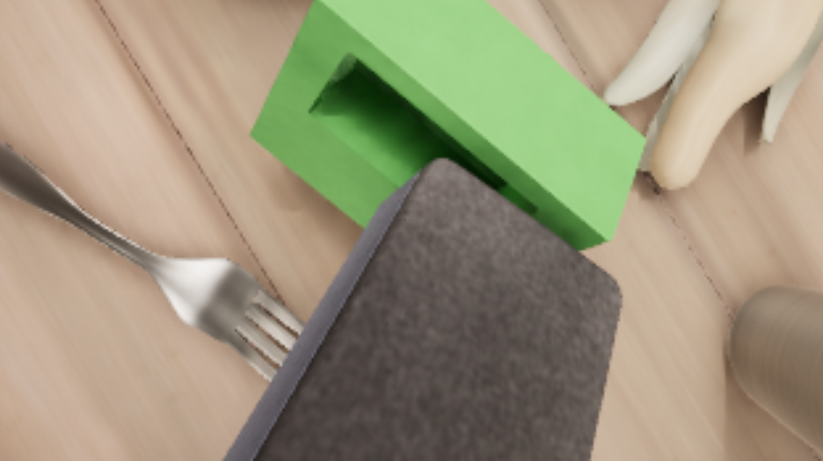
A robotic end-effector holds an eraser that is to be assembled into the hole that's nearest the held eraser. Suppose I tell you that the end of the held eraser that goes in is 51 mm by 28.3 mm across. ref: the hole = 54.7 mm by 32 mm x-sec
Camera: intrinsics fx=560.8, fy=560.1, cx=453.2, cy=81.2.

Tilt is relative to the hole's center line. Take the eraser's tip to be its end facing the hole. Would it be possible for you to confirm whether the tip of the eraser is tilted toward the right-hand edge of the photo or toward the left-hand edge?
It is tilted toward the left-hand edge.
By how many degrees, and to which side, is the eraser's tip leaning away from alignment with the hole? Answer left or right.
4 degrees, left
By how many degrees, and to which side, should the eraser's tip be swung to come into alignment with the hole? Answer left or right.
4 degrees, right
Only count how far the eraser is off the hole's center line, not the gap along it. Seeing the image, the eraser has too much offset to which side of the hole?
The right
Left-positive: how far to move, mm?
26.4 mm
